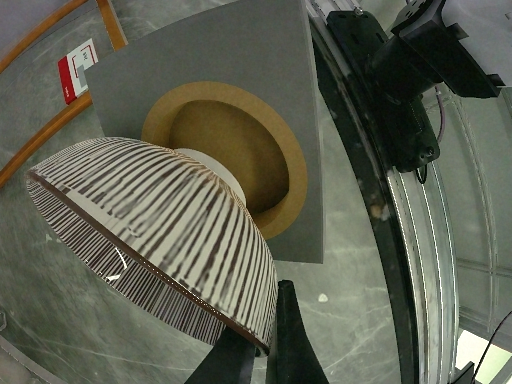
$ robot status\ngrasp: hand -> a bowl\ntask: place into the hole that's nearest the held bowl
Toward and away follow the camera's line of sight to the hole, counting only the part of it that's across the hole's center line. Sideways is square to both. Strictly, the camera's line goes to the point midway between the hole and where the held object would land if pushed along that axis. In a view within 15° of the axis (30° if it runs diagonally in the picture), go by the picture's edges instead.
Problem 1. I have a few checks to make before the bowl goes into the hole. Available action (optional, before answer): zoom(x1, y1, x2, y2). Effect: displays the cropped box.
zoom(60, 0, 360, 300)
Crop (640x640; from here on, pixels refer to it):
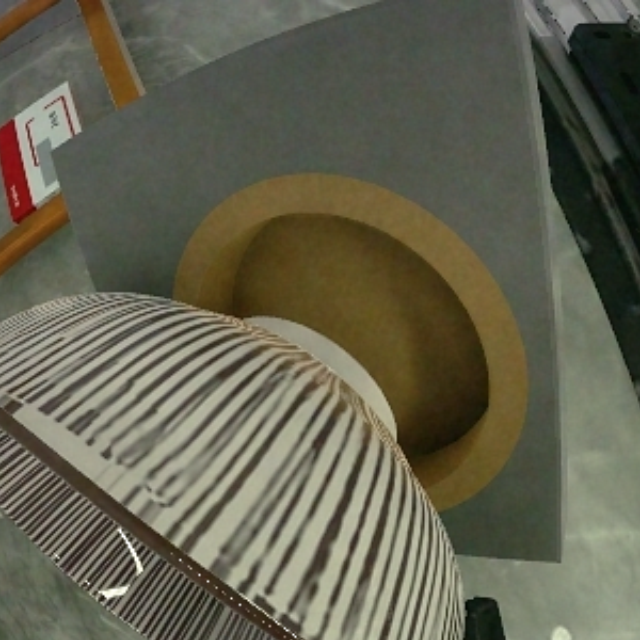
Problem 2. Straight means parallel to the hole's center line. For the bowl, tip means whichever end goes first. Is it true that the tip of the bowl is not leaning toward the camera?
No
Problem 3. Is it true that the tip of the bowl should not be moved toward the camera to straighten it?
Yes
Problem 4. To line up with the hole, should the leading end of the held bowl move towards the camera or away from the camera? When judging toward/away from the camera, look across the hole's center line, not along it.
Towards
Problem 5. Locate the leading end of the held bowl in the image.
(301, 403)
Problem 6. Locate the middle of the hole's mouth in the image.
(326, 374)
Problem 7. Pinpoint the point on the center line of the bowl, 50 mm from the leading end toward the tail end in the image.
(174, 578)
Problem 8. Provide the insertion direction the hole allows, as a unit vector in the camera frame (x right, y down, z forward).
[0.29, -0.55, 0.78]
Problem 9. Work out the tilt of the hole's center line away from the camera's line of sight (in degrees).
41.2°
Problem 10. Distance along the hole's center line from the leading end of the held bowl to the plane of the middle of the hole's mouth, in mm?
4.9 mm
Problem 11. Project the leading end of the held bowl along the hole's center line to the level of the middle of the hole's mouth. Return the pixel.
(311, 392)
